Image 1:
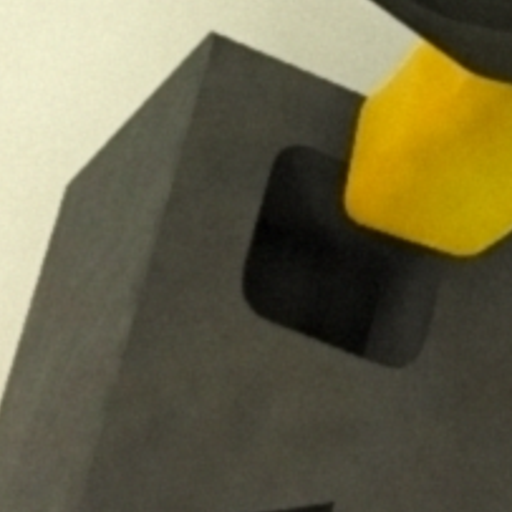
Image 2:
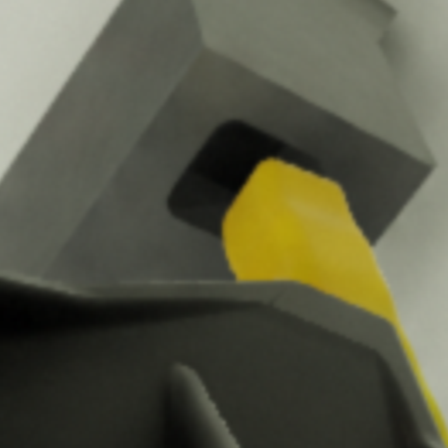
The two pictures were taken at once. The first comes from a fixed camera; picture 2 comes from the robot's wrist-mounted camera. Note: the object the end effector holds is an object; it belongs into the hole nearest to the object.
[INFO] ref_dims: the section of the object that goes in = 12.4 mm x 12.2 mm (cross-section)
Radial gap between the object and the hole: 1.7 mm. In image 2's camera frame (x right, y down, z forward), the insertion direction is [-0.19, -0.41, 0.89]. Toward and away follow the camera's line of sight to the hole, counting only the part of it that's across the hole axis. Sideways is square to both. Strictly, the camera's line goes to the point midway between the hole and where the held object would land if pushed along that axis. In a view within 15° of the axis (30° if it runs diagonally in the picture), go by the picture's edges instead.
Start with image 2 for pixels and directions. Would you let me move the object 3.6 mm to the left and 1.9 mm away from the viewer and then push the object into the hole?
Not yet. Turn the object 5 degrees clockwise, as seen from its tail end. Then make that move, and slide it straight in.
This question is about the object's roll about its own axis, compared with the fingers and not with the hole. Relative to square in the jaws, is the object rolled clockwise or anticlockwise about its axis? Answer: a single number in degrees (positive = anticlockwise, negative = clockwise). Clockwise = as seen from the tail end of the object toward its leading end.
-2
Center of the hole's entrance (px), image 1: (347, 256)
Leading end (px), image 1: (407, 185)
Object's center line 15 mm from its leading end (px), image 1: (494, 113)
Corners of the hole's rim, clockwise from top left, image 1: (280, 133), (459, 208), (416, 381), (232, 305)
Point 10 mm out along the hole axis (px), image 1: (400, 212)
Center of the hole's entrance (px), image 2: (245, 187)
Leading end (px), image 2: (279, 198)
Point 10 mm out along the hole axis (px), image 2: (257, 232)
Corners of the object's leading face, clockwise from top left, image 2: (261, 147), (340, 178), (296, 246), (218, 217)
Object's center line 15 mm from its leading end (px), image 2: (304, 270)
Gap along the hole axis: 7.2 mm
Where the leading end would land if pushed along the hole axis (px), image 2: (269, 167)
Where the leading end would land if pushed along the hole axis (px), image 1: (370, 217)
